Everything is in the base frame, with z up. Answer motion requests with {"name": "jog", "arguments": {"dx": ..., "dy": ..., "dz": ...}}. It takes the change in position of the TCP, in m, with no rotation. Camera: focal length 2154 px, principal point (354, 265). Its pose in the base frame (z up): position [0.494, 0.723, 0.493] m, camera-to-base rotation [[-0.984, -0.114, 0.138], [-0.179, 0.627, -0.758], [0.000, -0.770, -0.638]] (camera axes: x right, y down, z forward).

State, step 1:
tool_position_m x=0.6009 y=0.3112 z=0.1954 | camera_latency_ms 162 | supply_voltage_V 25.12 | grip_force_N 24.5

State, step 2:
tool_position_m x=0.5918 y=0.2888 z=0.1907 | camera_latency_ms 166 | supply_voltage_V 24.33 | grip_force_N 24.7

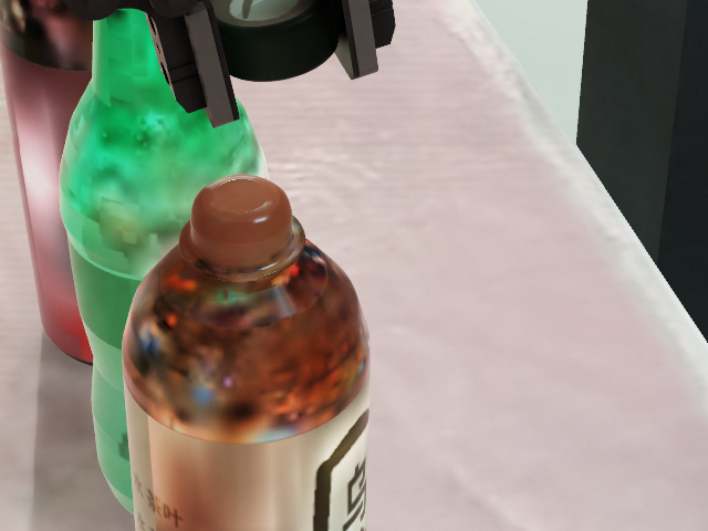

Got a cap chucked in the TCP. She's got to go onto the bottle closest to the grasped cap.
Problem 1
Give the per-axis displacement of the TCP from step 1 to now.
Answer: x=-0.0091 y=-0.0224 z=-0.0047

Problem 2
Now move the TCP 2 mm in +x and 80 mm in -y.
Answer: {"name": "jog", "arguments": {"dx": 0.0020, "dy": -0.0800, "dz": 0.0000}}
